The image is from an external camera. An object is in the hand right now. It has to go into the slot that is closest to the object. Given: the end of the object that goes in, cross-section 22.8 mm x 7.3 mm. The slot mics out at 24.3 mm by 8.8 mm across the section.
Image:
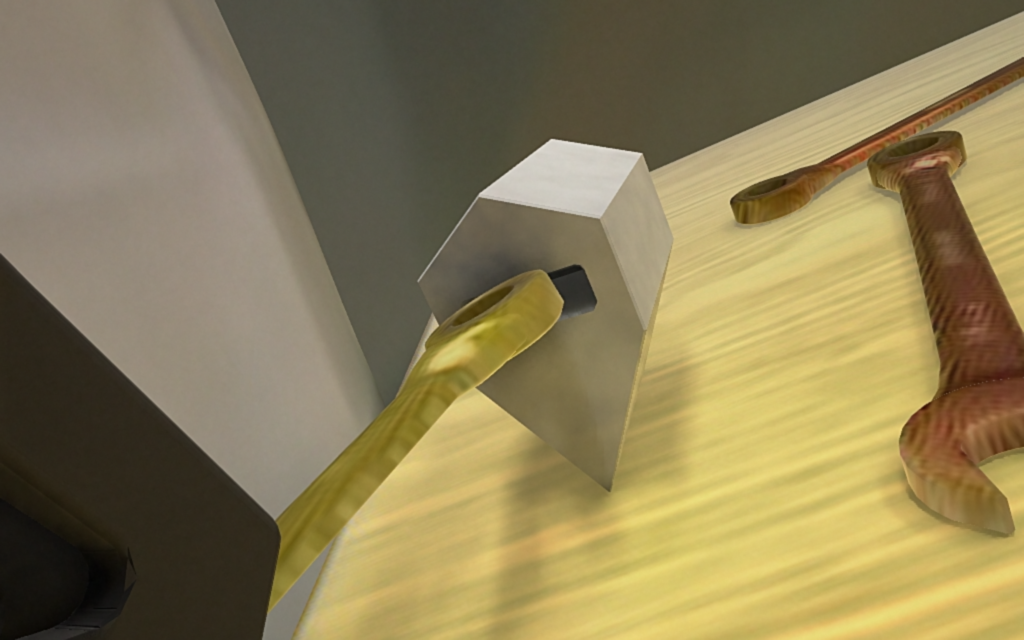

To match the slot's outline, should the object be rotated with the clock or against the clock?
with
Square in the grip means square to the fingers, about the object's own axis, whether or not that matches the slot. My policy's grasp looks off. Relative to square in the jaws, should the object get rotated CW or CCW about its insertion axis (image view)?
CW
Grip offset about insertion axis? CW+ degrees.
-10°
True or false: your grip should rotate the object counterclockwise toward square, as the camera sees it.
False
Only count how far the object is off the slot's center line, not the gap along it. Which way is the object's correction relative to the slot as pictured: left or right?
Right
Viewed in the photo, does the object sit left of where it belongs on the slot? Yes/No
Yes
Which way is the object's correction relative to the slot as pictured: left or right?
Right
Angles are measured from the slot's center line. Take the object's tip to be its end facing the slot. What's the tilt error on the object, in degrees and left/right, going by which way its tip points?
7° right
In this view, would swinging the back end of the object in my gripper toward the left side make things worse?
Yes
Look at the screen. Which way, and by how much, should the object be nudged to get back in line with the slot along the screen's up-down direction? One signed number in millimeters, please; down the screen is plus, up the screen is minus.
+2.1 mm
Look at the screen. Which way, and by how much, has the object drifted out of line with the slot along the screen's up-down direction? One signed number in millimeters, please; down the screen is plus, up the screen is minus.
-2.1 mm
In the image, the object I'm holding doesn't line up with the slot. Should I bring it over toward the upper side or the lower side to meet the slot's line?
lower
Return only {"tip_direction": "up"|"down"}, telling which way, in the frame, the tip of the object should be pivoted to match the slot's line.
{"tip_direction": "down"}
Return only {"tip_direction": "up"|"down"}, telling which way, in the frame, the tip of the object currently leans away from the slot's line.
{"tip_direction": "up"}
